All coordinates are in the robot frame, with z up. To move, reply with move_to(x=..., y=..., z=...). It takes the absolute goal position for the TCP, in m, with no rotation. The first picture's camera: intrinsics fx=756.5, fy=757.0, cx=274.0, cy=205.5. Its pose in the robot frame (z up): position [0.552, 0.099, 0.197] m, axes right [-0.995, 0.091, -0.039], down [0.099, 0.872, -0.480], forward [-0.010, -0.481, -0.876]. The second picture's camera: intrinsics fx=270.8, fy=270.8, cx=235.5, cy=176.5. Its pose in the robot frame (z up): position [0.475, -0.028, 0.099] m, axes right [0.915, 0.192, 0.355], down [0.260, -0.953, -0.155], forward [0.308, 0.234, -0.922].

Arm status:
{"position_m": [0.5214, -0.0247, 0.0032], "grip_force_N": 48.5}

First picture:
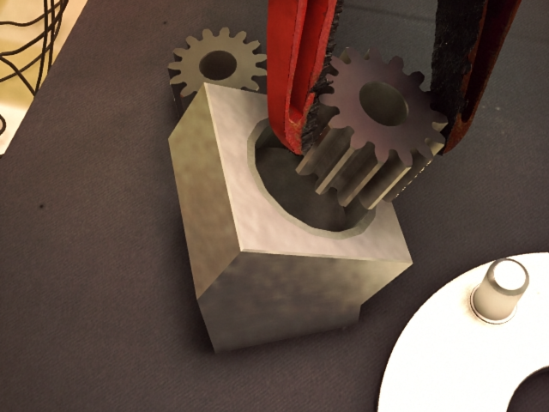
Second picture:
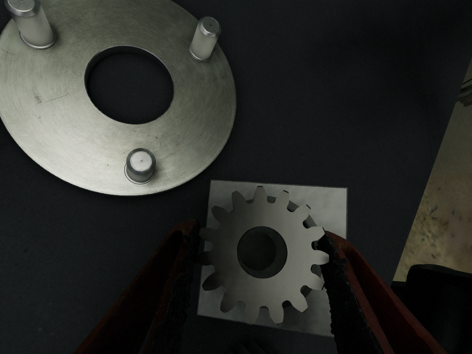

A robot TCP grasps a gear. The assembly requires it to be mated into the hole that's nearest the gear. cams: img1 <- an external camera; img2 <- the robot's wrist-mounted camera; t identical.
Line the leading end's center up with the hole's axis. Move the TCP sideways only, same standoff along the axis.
move_to(x=0.5242, y=-0.0252, z=0.0049)
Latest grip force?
48.5 N
